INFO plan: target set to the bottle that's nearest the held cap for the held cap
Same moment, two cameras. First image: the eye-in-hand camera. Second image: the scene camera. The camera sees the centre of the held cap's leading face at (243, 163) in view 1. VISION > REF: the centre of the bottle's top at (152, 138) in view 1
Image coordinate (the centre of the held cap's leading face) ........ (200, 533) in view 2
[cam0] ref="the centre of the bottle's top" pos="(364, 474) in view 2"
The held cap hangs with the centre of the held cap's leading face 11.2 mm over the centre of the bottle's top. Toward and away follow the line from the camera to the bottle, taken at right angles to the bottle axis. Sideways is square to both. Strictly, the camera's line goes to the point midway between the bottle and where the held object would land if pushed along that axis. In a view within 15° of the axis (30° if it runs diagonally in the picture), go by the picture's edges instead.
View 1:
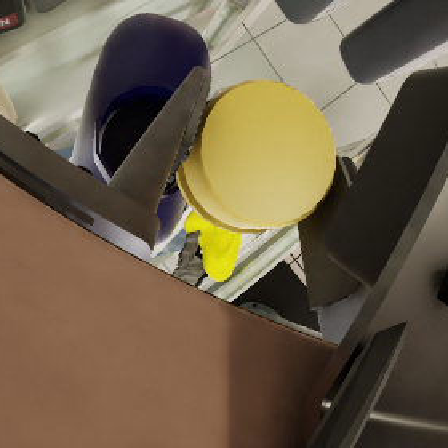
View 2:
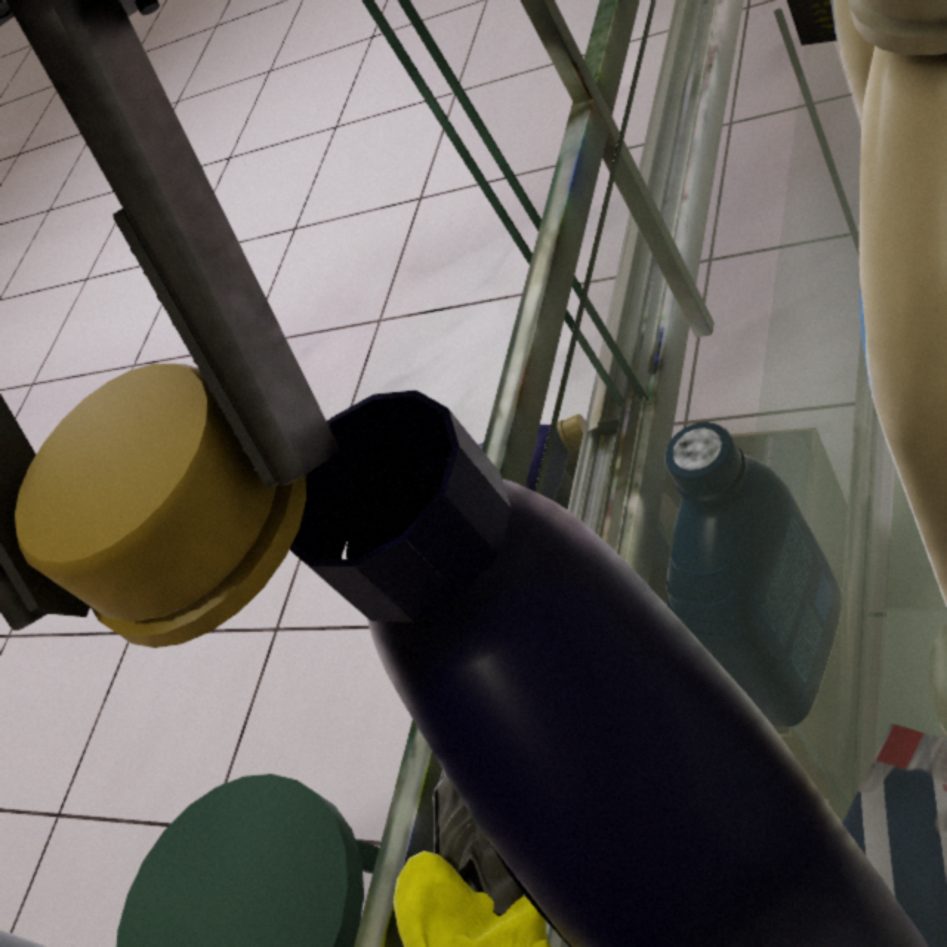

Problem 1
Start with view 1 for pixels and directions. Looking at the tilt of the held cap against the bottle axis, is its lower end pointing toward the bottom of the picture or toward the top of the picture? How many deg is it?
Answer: 0°

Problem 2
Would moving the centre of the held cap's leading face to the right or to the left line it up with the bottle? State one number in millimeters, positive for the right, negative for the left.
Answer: -28.7

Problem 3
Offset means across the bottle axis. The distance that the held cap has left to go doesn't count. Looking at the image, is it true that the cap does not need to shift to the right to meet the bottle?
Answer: Yes

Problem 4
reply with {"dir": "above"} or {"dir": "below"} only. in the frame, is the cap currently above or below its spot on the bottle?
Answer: {"dir": "below"}

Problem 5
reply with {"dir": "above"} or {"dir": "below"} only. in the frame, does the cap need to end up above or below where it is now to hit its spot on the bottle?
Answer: {"dir": "above"}
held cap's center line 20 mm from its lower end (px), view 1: (265, 153)
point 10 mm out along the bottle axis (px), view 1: (156, 132)
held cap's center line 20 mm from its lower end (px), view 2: (127, 473)
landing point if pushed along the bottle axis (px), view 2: (237, 564)
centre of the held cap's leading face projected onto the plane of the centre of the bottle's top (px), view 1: (232, 167)
